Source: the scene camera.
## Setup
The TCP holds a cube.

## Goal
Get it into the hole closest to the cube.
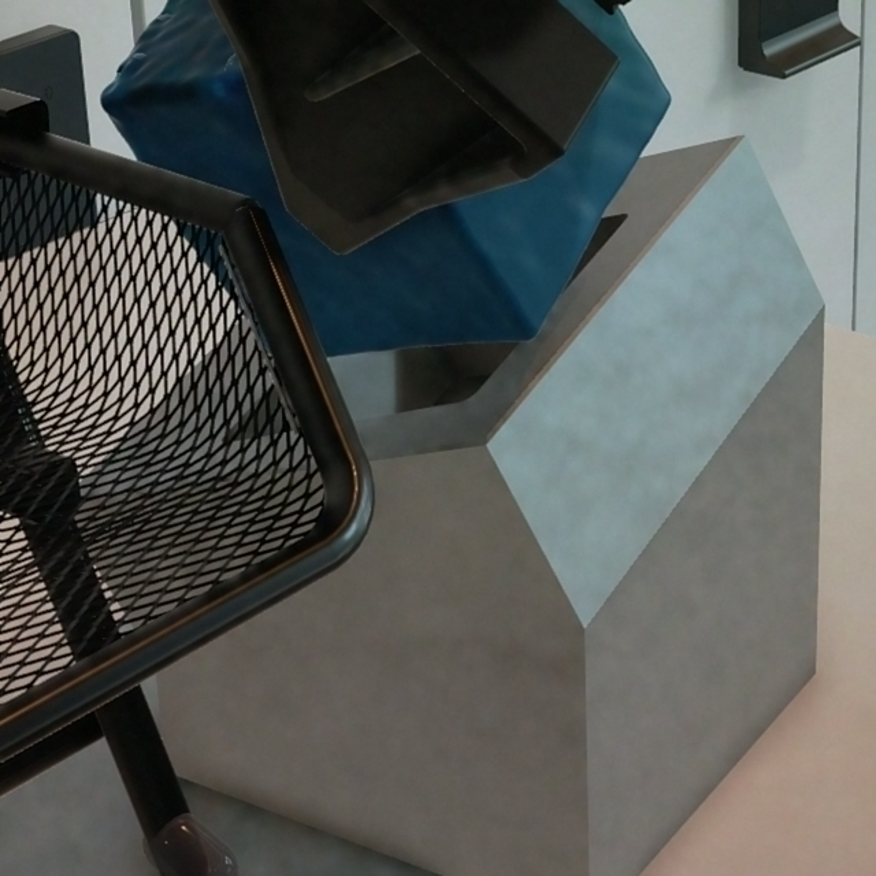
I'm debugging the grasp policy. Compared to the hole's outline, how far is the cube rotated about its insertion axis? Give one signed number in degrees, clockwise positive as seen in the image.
3°
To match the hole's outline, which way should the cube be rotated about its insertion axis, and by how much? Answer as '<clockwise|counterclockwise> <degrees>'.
counterclockwise 3
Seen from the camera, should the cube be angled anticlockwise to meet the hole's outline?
Yes
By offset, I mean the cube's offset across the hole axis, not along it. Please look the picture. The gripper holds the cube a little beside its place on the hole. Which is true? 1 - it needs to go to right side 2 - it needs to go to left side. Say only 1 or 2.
2
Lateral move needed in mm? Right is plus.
-15 mm
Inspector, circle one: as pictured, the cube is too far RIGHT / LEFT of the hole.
Right
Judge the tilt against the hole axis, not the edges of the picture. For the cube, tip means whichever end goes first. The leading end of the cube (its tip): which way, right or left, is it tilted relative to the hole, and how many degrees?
Right, 5°
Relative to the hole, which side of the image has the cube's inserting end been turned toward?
Right
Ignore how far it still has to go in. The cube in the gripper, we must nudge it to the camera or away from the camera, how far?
Away from the camera, 17 mm.
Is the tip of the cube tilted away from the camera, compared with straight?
Yes
